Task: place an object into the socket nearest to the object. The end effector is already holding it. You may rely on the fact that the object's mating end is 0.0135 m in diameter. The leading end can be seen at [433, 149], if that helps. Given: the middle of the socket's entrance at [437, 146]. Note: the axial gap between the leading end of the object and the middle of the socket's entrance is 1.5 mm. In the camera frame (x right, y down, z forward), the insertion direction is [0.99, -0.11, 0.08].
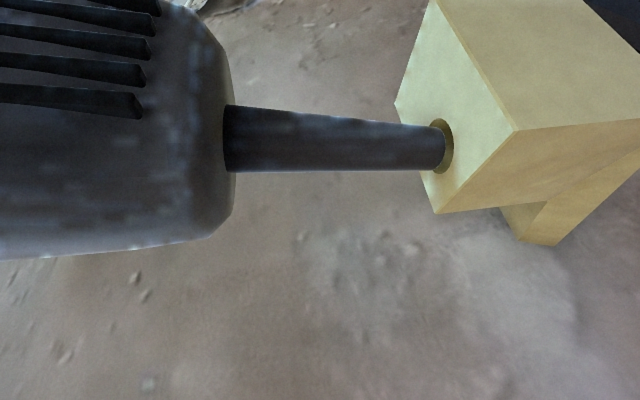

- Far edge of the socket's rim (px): [424, 148]
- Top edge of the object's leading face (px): [435, 127]
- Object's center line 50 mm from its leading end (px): [245, 140]
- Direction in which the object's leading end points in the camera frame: [0.98, 0.01, 0.18]
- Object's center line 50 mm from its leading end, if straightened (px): [250, 168]
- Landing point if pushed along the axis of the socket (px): [438, 148]
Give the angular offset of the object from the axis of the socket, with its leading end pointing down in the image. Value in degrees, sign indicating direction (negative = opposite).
+7.8
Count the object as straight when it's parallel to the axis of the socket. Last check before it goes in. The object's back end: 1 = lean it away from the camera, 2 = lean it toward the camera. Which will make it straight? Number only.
1
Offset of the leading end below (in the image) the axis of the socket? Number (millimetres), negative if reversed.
+0.6
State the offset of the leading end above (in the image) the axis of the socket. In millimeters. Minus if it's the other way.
-0.6
